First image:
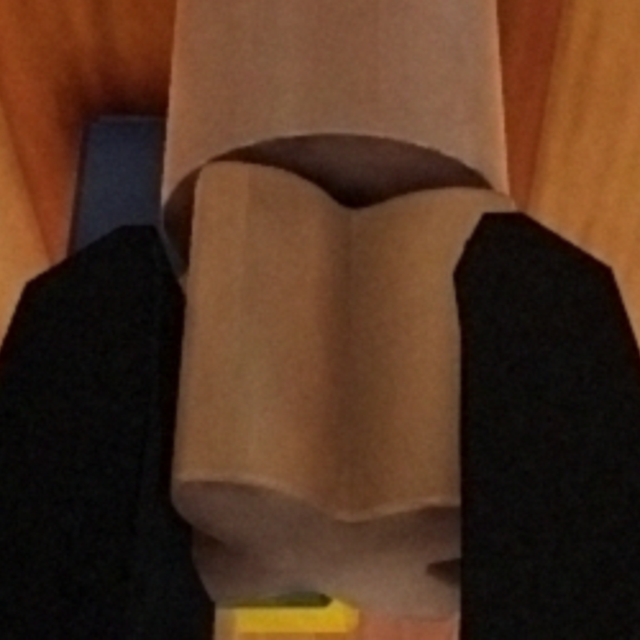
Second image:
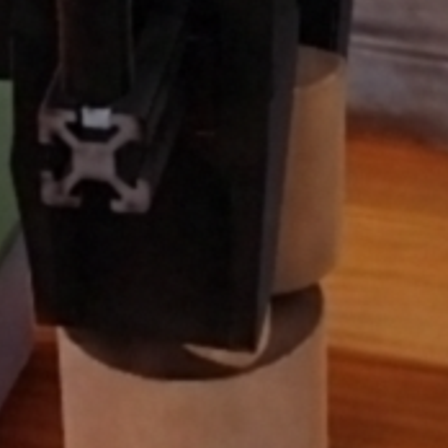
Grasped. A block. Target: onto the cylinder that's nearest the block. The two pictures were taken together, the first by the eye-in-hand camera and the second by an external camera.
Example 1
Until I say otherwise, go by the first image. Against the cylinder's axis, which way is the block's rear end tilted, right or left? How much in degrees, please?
left, 1°
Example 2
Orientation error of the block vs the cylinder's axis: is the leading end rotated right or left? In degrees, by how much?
right, 1°
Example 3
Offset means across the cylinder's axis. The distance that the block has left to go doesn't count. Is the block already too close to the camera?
Yes
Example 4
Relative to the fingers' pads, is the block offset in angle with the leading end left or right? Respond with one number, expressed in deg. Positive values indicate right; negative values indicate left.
0
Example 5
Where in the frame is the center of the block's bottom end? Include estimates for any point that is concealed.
(334, 251)
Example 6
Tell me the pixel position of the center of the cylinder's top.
(334, 229)
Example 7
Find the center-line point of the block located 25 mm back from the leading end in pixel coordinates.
(326, 555)
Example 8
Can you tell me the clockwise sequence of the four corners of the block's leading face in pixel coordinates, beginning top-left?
(201, 152), (521, 189), (446, 336), (168, 306)
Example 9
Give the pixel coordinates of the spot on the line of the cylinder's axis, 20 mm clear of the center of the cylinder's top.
(332, 462)
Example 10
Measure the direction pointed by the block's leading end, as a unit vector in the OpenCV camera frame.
[0.03, -0.79, 0.61]
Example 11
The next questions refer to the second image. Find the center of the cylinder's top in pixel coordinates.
(190, 302)
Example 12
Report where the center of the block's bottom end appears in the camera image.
(196, 283)
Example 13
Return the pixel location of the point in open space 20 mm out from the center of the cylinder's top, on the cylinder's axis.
(184, 144)
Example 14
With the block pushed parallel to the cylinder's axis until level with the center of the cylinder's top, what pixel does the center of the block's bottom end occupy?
(196, 302)
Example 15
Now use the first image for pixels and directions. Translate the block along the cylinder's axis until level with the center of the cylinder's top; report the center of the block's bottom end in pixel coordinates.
(334, 224)
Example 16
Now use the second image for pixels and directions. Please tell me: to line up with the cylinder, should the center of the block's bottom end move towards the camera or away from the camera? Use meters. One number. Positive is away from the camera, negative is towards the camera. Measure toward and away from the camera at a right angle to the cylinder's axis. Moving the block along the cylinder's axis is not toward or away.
0.0002
